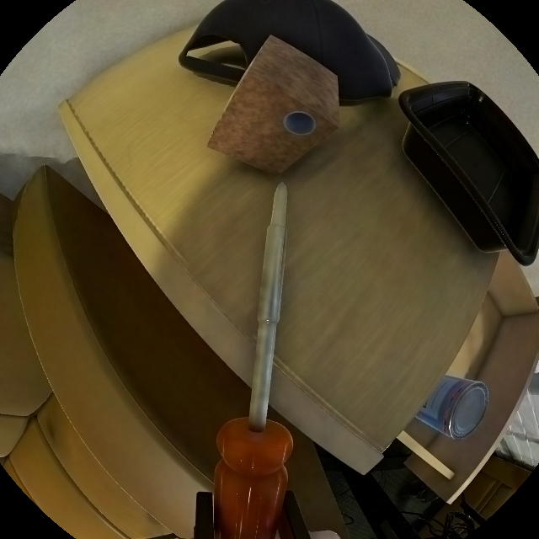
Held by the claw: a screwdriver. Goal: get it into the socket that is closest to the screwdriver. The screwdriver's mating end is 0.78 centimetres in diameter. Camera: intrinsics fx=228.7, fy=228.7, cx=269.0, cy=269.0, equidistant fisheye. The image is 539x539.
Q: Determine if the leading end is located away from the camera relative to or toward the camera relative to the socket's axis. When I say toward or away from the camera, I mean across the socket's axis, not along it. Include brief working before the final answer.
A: Leading end at x=282, y=182, socket at x=299, y=123
Gap along the axis ≈ 29.6 mm
Pushed straight in, it lands at x=290, y=136
Its miss has a component of 14.4 px away from the camera
Scale that way ≈ 1.48 px/mm
Offset = 14.4 / 1.48 = 9.7 mm
Answer: Away
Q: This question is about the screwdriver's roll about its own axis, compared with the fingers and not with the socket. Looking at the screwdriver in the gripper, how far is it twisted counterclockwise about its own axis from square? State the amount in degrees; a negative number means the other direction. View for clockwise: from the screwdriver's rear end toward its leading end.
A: -3
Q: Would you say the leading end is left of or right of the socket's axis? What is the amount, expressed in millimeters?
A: Left, 3.3 mm
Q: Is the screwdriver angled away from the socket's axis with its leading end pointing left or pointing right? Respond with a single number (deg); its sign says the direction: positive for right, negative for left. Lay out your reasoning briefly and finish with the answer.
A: Leading end at x=282, y=182
50 mm back along its center line: x=270, y=301
If it were straight, that would be at x=260, y=299
The difference has a component of 9.7 px right
At about 2.79 px/mm, that's 9.7 / 2.79 = 3.5 mm
Its rear end leans asin(3.5 / 50) = 4° that way, so its leading end points left
Answer: -4
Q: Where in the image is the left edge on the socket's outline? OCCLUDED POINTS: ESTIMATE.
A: x=285, y=121
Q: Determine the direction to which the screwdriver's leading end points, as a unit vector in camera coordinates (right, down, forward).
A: [0.10, -0.97, 0.22]
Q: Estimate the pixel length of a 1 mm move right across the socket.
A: 2.2
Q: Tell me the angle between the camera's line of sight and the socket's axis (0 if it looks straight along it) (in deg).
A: 40°
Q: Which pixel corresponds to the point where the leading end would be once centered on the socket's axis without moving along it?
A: x=292, y=170
